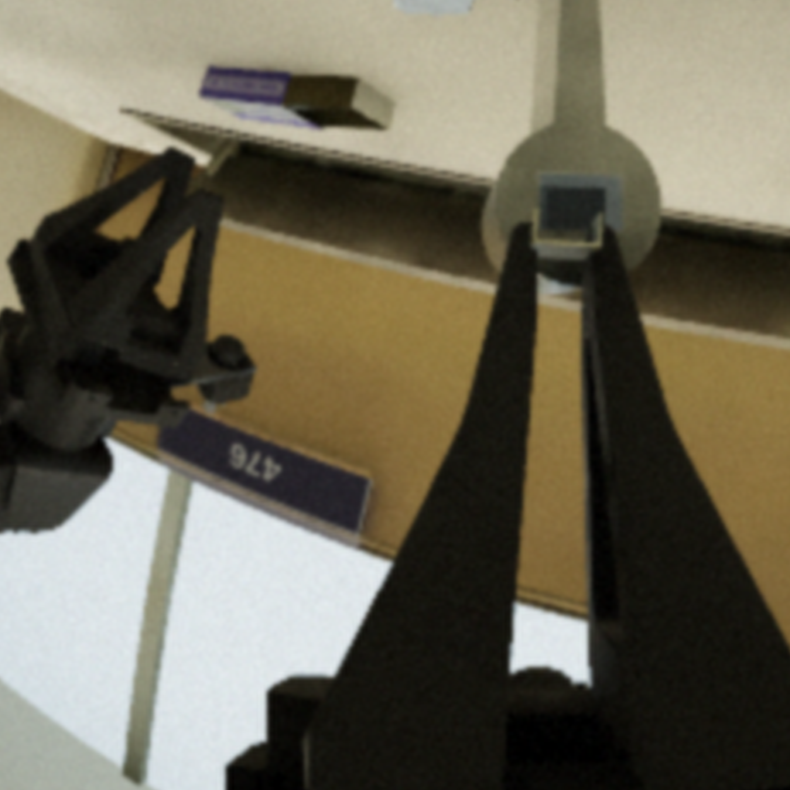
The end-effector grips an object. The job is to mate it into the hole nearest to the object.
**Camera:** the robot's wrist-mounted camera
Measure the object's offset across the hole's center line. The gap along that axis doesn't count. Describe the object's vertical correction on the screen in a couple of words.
Move it up
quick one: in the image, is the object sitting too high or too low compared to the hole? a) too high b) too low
b
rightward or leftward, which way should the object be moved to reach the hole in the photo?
rightward
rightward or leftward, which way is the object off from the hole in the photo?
leftward
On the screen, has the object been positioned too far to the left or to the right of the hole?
It has been positioned too far to the left.
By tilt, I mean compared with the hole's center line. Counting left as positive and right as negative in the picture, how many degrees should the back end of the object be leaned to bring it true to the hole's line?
-6°
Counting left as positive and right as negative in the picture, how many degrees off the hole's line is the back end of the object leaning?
6°
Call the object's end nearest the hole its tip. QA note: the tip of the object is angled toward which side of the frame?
Right
